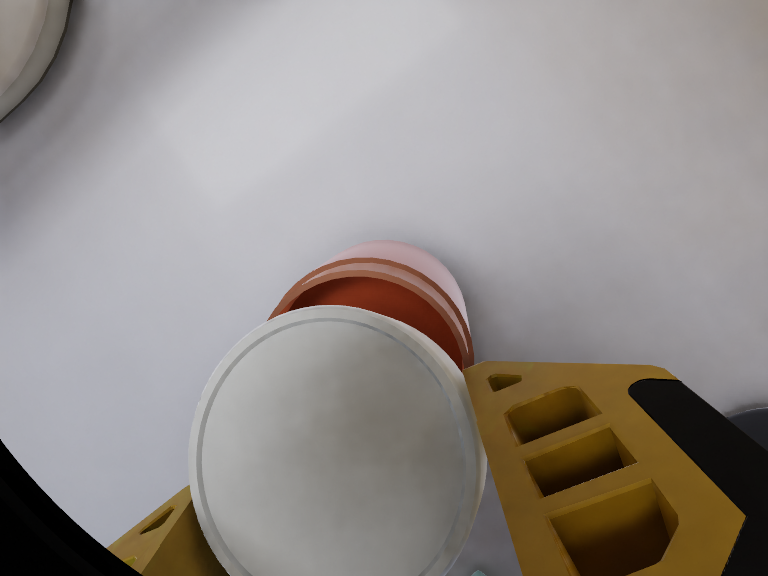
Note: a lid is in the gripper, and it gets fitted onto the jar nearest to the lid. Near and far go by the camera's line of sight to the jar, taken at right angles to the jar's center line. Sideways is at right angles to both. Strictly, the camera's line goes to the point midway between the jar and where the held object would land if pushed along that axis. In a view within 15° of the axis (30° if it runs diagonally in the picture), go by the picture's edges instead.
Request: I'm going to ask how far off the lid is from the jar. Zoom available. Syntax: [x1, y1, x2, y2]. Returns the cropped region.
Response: [20, 116, 480, 576]
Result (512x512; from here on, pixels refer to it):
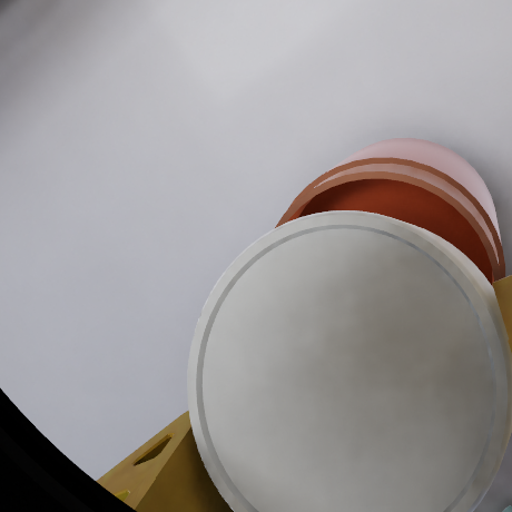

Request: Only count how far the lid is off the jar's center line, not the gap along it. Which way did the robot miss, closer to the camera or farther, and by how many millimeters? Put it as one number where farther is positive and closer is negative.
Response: +9 mm

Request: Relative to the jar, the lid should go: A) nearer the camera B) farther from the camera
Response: A

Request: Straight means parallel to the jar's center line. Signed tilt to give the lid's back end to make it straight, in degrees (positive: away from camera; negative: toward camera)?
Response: +14°

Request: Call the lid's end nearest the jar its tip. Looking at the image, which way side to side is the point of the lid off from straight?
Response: Right

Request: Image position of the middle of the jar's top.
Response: (378, 292)

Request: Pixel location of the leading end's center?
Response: (366, 368)

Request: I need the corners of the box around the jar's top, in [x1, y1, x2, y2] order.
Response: [261, 172, 501, 404]

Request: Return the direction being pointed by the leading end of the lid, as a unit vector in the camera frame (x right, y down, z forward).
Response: [0.25, 0.13, 0.96]

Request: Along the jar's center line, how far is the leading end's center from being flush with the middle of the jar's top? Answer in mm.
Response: 13 mm

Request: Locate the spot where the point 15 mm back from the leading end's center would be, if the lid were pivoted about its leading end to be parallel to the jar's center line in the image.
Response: (350, 414)

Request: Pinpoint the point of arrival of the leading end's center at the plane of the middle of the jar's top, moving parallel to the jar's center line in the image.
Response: (377, 337)
